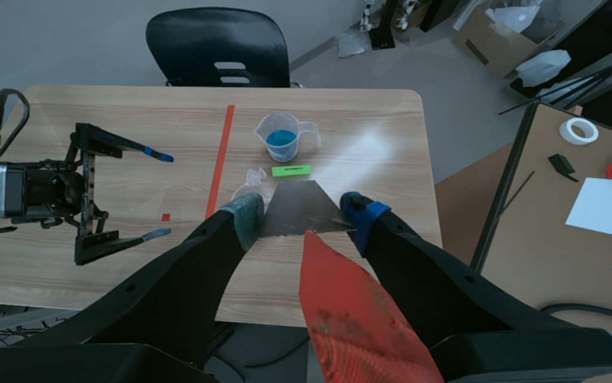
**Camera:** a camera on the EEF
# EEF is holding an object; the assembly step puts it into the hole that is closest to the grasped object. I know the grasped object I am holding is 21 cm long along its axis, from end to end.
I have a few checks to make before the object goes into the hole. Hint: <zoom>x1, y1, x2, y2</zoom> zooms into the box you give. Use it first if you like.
<zoom>250, 130, 350, 230</zoom>
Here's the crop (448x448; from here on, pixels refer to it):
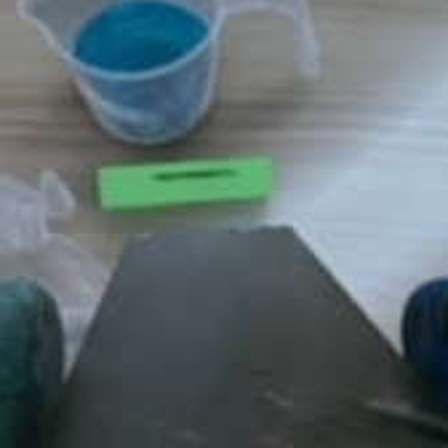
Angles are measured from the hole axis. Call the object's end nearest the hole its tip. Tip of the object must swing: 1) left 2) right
2
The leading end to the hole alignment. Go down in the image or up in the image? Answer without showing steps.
Up
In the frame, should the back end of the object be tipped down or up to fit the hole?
up
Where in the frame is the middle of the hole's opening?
[195, 174]
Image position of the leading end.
[209, 231]
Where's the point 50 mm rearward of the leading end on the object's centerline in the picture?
[221, 264]
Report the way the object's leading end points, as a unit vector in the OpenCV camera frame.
[-0.10, -0.19, 0.98]
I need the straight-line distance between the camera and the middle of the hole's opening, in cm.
44.4 cm
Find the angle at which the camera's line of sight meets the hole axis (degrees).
0.6°
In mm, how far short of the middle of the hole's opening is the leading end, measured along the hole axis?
Hard to tell when looking along the axis: probably 203 to 248 mm. A side view would settle it.
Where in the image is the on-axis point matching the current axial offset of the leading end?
[187, 176]
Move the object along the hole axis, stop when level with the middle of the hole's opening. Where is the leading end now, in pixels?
[206, 203]
